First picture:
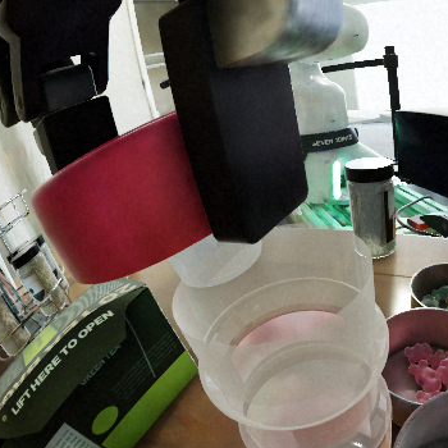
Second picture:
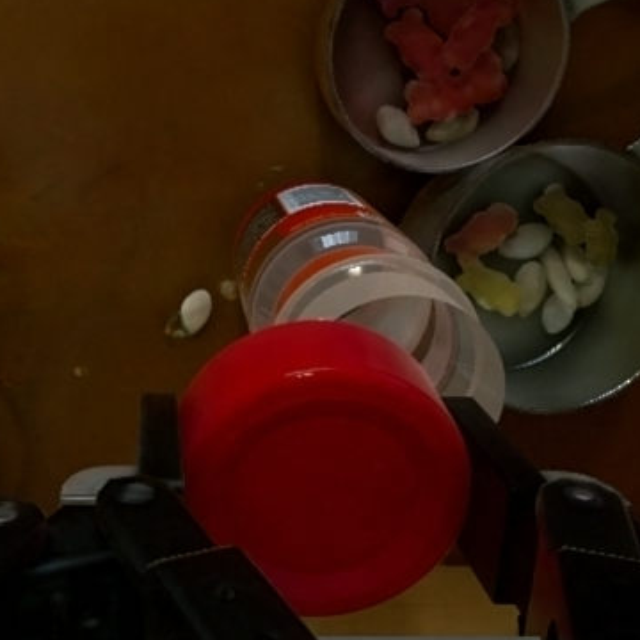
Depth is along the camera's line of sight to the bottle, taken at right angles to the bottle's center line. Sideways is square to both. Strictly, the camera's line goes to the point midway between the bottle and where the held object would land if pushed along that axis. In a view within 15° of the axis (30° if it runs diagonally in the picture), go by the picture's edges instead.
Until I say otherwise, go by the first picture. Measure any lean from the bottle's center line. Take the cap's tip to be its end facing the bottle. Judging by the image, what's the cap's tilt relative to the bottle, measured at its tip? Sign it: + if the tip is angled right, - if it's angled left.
3°
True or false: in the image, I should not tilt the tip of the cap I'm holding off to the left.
False
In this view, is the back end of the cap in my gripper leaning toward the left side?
Yes
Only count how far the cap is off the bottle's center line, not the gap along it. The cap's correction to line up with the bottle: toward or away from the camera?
Toward
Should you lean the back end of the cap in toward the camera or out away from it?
away
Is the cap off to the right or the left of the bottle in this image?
The left
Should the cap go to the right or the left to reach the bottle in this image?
The right
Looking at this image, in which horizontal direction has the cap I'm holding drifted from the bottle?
To the left.
